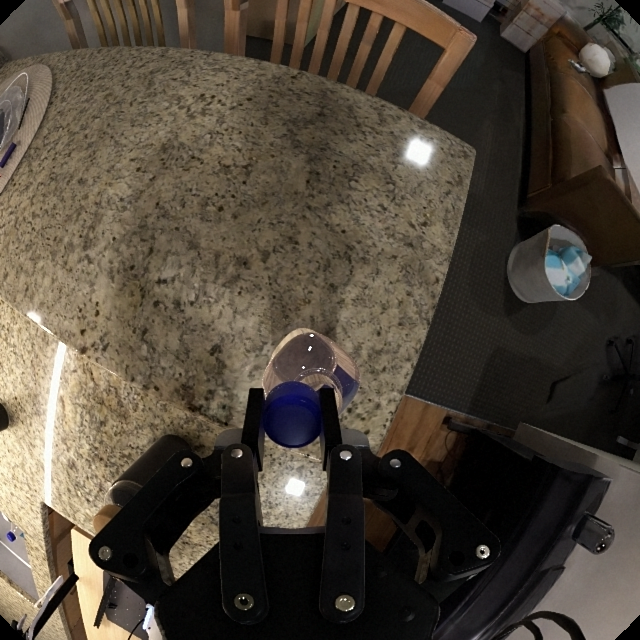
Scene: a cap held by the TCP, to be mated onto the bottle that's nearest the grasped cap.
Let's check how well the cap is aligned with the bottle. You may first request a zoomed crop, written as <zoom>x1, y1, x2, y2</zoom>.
<zoom>240, 330, 400, 490</zoom>
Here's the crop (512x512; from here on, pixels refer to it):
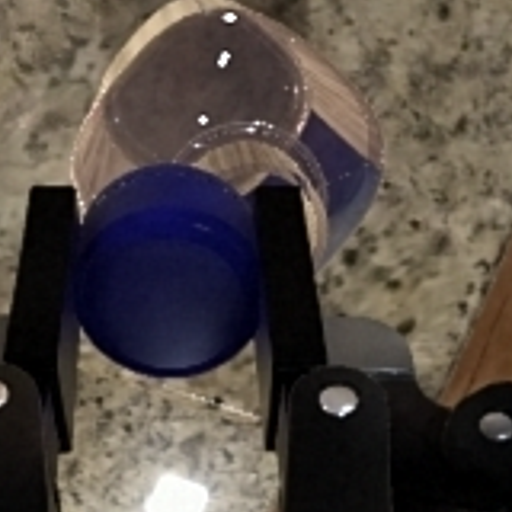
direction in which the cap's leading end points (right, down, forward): [-0.08, -0.14, 0.99]
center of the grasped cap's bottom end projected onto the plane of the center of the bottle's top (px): (169, 234)
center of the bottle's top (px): (255, 233)
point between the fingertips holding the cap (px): (169, 231)
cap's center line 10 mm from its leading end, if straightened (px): (170, 267)
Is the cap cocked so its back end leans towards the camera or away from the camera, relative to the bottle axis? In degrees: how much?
7 degrees away
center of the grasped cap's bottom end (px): (169, 248)
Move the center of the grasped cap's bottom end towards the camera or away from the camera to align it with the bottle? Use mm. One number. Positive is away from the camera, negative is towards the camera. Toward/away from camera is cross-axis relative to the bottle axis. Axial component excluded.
+3.0
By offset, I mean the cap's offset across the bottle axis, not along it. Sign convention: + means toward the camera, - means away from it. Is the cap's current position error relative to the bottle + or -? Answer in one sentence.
The error is +.
